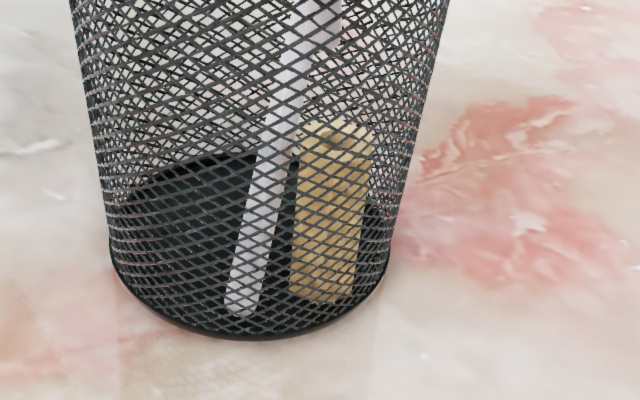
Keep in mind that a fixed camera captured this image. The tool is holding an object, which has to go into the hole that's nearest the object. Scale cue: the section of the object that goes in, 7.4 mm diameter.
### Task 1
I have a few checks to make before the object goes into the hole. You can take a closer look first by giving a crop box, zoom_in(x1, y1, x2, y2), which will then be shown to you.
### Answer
zoom_in(200, 10, 380, 190)
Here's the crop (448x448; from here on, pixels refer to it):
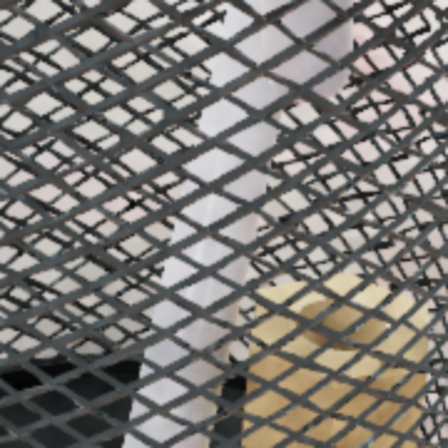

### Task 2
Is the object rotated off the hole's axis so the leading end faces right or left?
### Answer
Right

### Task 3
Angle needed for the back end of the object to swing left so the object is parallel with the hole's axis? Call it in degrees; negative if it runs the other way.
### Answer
-6

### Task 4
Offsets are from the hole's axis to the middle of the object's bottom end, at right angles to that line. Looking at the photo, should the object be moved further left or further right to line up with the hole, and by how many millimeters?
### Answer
Further right, 5 mm

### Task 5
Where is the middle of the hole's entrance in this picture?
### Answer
(341, 324)

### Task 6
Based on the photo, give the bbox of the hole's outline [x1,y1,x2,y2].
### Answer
[295, 299, 387, 351]

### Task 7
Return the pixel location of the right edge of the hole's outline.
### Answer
(388, 329)

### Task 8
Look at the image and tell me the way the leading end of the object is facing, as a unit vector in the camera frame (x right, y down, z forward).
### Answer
[0.01, 0.78, 0.62]

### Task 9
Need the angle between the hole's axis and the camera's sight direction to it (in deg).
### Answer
57

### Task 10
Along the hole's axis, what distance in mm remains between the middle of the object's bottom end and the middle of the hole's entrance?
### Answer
22 mm

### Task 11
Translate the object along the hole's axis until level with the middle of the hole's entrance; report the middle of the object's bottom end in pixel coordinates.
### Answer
(287, 319)

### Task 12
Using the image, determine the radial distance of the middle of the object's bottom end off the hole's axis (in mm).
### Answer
5
